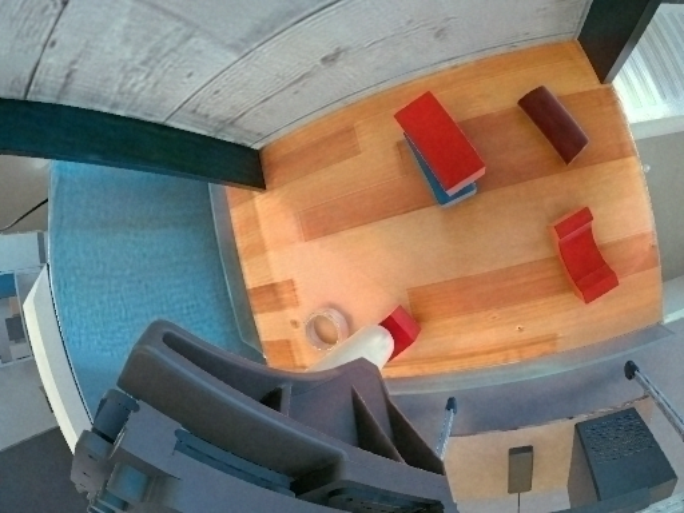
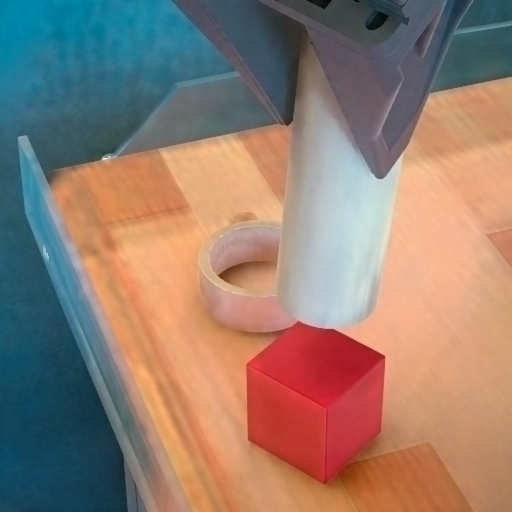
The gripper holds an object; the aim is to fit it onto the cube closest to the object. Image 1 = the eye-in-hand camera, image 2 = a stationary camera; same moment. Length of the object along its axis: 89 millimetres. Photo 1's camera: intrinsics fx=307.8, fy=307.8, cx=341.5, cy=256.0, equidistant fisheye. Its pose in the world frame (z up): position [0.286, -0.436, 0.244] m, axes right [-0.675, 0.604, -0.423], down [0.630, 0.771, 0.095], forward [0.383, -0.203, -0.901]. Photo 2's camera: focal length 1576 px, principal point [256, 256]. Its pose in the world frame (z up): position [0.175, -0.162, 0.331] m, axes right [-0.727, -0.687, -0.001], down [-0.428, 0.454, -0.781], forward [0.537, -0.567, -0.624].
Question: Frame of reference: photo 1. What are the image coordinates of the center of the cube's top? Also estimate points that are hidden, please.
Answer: [389, 339]

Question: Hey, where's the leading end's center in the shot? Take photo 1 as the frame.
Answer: [374, 343]

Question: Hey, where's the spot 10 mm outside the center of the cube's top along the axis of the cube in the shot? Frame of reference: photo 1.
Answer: [385, 344]

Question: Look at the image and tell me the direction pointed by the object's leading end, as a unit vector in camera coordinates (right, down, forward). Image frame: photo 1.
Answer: [0.37, -0.03, 0.93]

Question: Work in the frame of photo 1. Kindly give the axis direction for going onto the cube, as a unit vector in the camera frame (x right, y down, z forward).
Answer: [0.42, -0.09, 0.90]

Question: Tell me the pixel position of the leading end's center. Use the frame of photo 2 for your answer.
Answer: [326, 294]

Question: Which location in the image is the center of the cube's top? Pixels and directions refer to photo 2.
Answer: [316, 359]

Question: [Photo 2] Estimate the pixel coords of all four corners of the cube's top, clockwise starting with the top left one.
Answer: [244, 363], [306, 312], [387, 354], [326, 409]

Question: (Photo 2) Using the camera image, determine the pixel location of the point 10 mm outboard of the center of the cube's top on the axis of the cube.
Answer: [317, 332]

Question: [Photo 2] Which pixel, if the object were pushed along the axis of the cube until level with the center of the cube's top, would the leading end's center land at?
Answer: [324, 345]

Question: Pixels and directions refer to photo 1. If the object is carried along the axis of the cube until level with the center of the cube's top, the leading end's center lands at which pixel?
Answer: [382, 334]

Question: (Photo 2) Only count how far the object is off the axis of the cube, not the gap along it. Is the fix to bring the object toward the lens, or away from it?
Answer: Toward the lens, 5.7 mm.

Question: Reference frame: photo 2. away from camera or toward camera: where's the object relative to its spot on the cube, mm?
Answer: away from camera, 5.7 mm

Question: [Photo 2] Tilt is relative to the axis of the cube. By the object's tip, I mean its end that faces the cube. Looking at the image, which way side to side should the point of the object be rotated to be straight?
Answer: Right

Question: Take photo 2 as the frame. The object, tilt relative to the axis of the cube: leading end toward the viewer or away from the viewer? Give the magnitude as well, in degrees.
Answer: away, 3°

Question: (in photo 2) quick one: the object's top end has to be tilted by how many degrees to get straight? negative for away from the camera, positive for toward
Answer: -3°
